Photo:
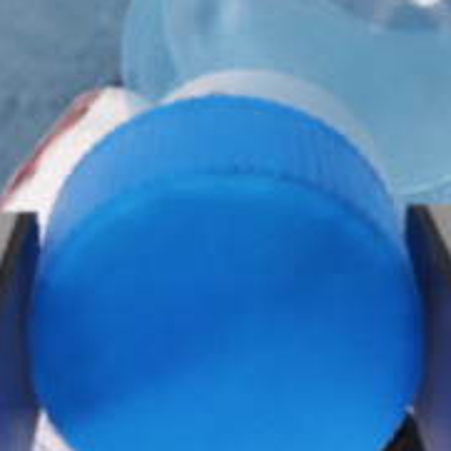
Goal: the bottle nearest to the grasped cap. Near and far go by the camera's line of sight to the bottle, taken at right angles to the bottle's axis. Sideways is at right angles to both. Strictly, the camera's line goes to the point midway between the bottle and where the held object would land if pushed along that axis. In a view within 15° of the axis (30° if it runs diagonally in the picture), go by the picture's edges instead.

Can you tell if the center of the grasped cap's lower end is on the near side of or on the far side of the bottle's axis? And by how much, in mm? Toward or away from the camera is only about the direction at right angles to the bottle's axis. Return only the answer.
1 mm to the near side
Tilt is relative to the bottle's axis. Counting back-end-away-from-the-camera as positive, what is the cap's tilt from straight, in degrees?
-6 degrees
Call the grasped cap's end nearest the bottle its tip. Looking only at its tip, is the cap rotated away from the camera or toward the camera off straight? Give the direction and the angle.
Away from the camera, 6°
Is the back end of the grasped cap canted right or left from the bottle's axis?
right
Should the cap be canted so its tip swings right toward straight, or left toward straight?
Right
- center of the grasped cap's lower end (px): (222, 261)
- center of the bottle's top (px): (256, 196)
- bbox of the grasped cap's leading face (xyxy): [42, 93, 401, 415]
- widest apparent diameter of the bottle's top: 271 px
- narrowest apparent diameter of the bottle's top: 236 px
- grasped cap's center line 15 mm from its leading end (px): (224, 329)
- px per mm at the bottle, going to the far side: 7.1
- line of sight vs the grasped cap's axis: 28 deg
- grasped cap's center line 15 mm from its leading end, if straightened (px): (188, 327)
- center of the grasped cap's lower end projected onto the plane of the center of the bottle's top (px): (257, 191)
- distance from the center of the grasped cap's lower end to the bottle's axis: 1 mm
